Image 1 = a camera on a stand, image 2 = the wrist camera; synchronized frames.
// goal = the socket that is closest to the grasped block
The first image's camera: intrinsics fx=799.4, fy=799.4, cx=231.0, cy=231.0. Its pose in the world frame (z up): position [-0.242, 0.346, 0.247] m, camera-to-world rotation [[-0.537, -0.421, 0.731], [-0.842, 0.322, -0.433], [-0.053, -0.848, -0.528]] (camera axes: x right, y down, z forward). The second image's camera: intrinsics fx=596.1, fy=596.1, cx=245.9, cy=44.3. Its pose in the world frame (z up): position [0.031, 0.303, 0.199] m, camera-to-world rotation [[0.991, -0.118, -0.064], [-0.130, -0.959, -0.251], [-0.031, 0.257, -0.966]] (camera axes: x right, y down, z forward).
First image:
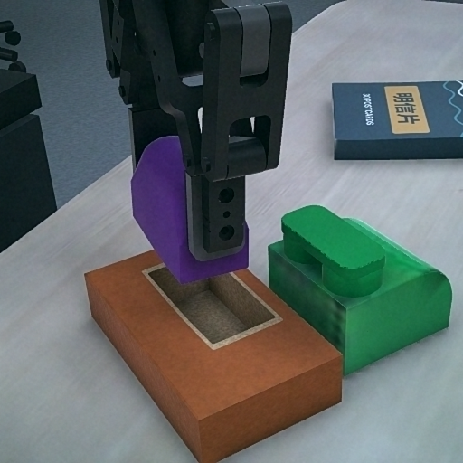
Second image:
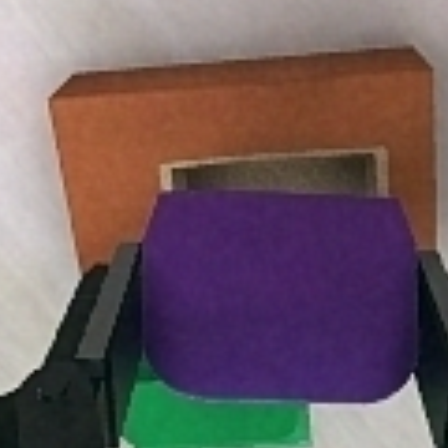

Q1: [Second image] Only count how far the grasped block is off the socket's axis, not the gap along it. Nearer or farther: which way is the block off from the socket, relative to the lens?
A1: Nearer
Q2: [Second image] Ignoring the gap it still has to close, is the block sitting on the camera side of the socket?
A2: Yes
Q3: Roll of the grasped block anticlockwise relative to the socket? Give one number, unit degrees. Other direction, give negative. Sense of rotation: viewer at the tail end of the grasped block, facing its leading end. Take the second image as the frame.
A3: -6
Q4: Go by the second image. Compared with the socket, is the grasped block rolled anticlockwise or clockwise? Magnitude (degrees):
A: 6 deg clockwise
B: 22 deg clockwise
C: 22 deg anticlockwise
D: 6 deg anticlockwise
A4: A
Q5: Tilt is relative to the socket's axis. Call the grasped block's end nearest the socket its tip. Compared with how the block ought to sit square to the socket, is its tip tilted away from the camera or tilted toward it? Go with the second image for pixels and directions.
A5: Toward it
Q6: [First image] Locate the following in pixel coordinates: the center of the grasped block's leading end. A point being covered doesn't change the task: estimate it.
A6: [186, 242]
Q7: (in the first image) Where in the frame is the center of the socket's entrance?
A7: [208, 294]
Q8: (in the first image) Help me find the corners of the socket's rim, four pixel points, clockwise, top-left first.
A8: [146, 273], [206, 251], [276, 317], [211, 345]
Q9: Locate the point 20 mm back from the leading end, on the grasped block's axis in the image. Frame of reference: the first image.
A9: [186, 202]
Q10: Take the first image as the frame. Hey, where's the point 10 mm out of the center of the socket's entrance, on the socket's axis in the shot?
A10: [206, 276]
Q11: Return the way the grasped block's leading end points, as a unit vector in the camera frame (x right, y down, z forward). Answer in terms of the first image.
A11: [-0.01, 0.86, 0.51]
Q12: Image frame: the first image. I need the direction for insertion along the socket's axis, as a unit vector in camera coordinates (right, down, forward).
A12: [0.05, 0.85, 0.53]
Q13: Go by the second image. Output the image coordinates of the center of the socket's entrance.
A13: [276, 206]
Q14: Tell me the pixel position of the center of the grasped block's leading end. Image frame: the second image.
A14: [277, 241]
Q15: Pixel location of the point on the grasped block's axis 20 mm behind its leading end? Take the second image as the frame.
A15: [278, 295]
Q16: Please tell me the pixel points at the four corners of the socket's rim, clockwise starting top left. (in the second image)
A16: [169, 166], [376, 151], [380, 245], [182, 258]
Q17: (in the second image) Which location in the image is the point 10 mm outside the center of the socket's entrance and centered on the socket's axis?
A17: [276, 223]
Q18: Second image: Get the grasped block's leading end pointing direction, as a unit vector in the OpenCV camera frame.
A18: [0.03, -0.32, 0.95]
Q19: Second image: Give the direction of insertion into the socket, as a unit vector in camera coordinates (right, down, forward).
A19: [0.03, -0.26, 0.97]
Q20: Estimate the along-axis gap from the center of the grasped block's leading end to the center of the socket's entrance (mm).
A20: 31.6
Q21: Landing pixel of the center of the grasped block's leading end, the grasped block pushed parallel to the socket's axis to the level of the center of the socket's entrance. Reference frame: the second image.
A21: [275, 183]
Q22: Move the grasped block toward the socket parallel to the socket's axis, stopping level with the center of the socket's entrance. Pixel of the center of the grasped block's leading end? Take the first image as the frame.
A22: [192, 300]
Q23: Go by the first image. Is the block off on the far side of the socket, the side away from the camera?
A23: No
